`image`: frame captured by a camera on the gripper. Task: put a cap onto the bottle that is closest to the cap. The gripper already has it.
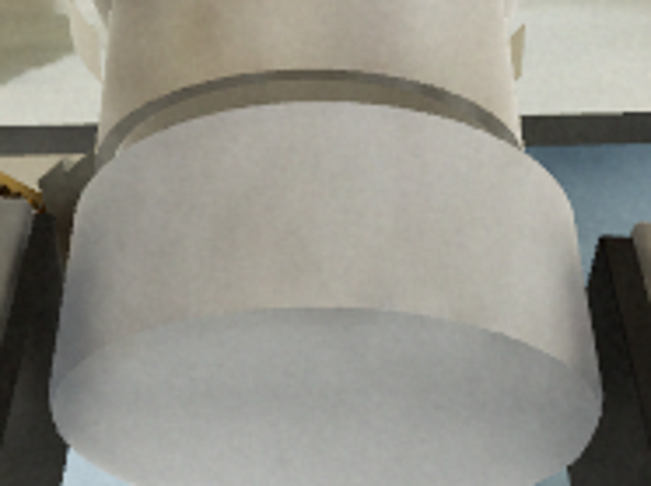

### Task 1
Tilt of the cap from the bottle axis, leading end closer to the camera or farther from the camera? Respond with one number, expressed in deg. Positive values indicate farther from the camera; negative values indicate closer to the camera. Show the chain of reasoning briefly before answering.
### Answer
Leading end at (321, 244)
10 mm back along its center line: (322, 335)
If it were straight, that would be at (323, 339)
The difference has a component of 3.5 px closer to the camera
At about 3.32 px/mm, that's 3.5 / 3.32 = 1.1 mm
Its back end leans asin(1.1 / 10) = 6° that way, so its leading end points farther from the camera
Answer: 6
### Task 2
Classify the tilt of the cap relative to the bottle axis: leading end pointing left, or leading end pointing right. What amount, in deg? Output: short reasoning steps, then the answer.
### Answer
Leading end at (321, 244)
10 mm back along its center line: (322, 335)
If it were straight, that would be at (323, 339)
The difference has a component of 0.5 px left
At about 9.94 px/mm, that's 0.5 / 9.94 = 0.1 mm
Its back end leans asin(0.1 / 10) = 1° that way, so its leading end points right
Answer: 1° right
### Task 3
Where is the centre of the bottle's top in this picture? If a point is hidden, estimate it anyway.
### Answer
(308, 180)
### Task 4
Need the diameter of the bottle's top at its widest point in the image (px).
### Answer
432
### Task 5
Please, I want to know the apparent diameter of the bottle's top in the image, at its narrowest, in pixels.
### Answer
191
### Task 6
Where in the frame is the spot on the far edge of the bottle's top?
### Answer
(309, 262)
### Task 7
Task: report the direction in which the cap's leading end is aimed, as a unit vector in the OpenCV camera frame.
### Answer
[0.03, -0.73, 0.68]
